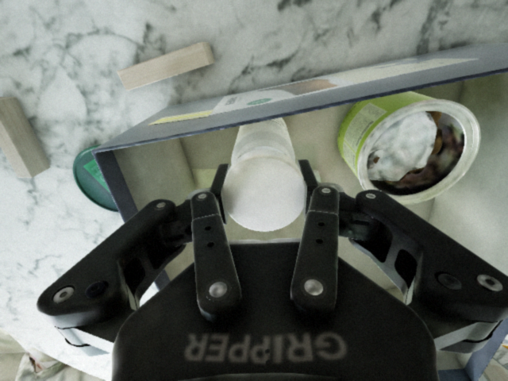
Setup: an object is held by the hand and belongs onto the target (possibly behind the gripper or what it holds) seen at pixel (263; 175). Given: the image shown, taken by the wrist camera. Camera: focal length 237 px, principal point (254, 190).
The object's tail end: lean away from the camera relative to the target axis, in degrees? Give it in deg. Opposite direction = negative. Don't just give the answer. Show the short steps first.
Leading end at (263, 187)
10 mm back along its center line: (264, 194)
If it were straight, that would be at (264, 196)
The difference has a component of 1.5 px nearer to the camera
At about 1.52 px/mm, that's 1.5 / 1.52 = 1.0 mm
Its tail end leans asin(1.0 / 10) = 6° that way, so its leading end points further from the camera
Answer: -6
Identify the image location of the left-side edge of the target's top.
(232, 175)
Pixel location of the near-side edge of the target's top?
(263, 145)
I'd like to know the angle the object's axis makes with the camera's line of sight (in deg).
25
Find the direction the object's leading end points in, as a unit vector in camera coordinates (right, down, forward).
[0.03, -0.43, 0.90]
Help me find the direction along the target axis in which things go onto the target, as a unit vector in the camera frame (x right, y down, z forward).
[0.03, -0.52, 0.86]
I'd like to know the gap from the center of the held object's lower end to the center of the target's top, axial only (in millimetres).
16.7
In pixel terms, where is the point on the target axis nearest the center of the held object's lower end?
(263, 187)
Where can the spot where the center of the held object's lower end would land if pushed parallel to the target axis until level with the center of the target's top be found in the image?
(263, 174)
